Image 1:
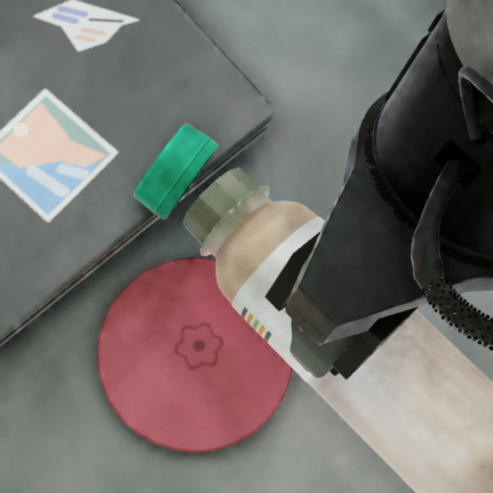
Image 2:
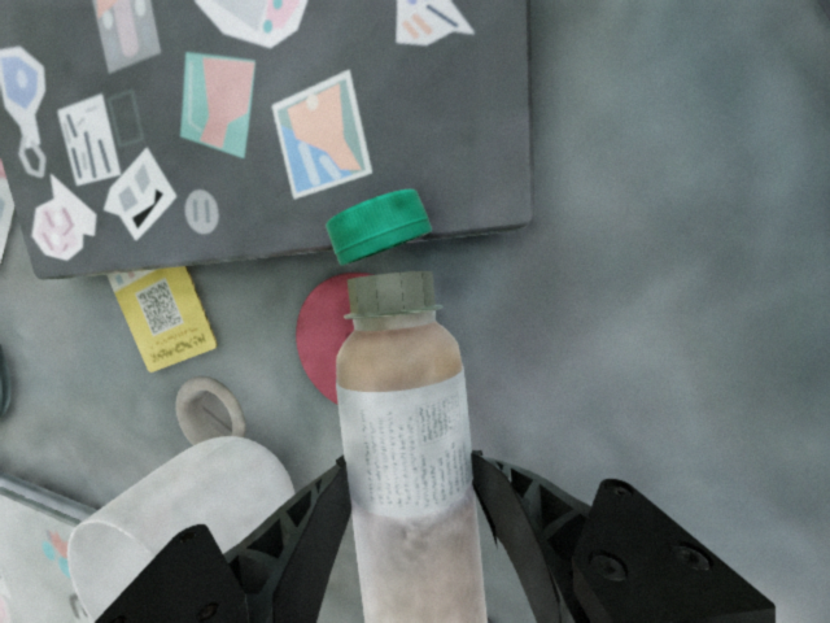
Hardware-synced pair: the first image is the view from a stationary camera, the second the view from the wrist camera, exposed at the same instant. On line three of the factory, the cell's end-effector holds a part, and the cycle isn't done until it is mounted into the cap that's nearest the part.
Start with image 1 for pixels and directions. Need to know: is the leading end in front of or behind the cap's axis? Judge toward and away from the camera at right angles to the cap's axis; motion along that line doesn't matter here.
in front

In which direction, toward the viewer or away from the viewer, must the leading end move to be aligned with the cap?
away

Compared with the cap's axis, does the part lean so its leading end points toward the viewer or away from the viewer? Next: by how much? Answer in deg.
away, 14.7°

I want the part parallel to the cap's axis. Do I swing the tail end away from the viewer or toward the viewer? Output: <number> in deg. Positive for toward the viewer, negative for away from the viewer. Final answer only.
-14.7

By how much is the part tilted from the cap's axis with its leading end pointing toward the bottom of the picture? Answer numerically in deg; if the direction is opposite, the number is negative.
-8.1

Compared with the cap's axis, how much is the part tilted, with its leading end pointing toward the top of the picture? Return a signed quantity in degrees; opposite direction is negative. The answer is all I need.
8.1
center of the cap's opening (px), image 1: (191, 182)
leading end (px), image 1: (211, 197)
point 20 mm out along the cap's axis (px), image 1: (229, 210)
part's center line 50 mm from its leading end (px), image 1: (294, 278)
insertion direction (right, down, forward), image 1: [-0.81, -0.59, -0.07]
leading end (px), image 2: (390, 275)
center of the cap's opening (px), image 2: (386, 248)
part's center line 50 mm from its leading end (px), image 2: (403, 394)
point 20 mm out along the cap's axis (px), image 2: (404, 293)
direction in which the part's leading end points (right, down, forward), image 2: [-0.10, -0.99, -0.07]
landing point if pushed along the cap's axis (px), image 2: (380, 250)
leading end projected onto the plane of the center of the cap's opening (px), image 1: (191, 182)
